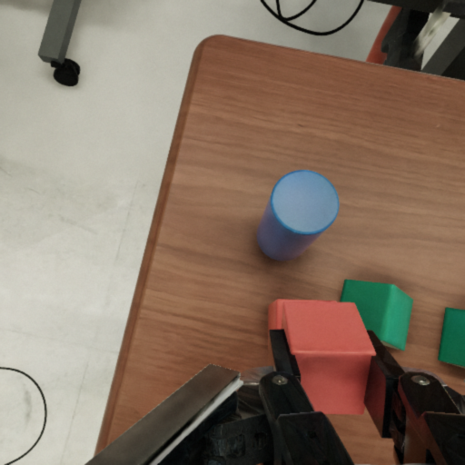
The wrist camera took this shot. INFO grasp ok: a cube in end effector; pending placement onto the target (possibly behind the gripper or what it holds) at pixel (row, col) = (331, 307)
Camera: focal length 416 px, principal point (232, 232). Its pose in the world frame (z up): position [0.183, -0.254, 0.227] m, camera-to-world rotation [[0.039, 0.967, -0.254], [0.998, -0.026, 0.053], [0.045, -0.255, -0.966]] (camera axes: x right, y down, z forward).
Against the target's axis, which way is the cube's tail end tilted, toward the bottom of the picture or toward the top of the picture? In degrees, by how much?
Down, 40.5 degrees
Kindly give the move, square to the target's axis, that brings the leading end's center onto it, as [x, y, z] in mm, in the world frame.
[-0.2, 1.9, 0.0]
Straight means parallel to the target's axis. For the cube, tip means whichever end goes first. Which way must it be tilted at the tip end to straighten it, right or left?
left
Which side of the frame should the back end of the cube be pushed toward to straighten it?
Right
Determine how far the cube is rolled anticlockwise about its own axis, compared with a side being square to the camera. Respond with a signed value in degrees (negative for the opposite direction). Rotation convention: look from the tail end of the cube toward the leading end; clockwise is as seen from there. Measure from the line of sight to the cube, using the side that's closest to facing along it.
-16.4
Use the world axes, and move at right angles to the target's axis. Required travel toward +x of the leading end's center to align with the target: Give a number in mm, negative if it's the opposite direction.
-0.2
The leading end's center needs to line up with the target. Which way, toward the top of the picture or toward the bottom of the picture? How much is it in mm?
Up, 0.3 mm
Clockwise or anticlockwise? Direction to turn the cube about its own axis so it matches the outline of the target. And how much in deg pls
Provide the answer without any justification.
Clockwise, 1.3 degrees
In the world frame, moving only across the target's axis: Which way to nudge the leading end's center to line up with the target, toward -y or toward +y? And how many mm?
+y, 1.9 mm
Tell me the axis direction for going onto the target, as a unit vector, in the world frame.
[0.00, 0.00, -1.00]
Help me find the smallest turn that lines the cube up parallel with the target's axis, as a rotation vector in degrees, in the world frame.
[-5, -40, 0]
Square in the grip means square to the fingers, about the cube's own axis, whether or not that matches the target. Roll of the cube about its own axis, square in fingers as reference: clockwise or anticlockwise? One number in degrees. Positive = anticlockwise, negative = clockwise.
-1.1
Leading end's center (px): (315, 330)
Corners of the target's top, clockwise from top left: (276, 298), (337, 300), (340, 365), (276, 364)
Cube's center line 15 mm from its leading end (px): (321, 355)
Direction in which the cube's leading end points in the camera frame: [0.02, -0.43, 0.90]
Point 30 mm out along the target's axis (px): (324, 329)
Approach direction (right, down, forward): [-0.04, 0.26, 0.97]
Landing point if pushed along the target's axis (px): (303, 331)
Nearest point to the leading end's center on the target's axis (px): (319, 329)
